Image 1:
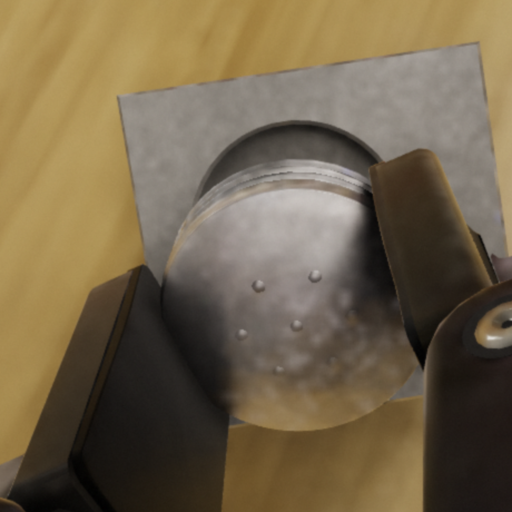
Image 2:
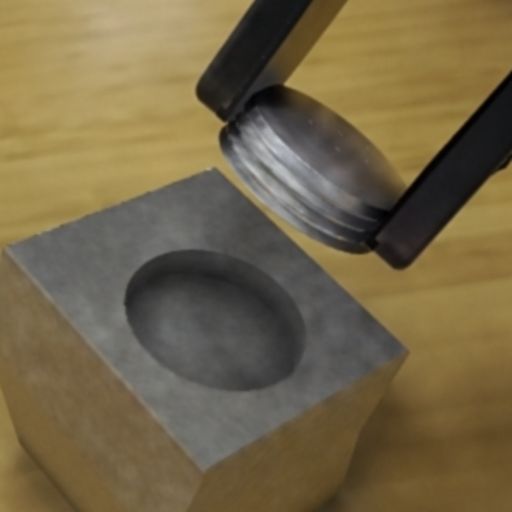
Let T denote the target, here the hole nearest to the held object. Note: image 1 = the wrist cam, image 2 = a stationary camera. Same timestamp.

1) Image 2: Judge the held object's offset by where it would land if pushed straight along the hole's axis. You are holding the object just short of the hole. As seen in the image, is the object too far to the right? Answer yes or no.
Yes
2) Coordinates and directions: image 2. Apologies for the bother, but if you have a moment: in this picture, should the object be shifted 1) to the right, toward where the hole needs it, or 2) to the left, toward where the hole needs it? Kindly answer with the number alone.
2
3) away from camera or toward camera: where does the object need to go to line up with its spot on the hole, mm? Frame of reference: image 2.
toward camera, 4 mm
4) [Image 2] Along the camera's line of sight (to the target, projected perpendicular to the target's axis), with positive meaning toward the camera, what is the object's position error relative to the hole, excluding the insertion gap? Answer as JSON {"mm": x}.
{"mm": -4}
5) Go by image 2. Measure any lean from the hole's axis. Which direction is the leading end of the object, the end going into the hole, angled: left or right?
left
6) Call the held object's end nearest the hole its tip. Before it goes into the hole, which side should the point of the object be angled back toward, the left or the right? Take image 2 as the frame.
It should be angled back toward the right.
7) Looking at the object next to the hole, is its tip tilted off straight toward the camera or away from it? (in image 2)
Its tip is tilted off toward the camera.
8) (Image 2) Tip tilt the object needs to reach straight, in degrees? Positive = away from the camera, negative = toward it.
+15.5°
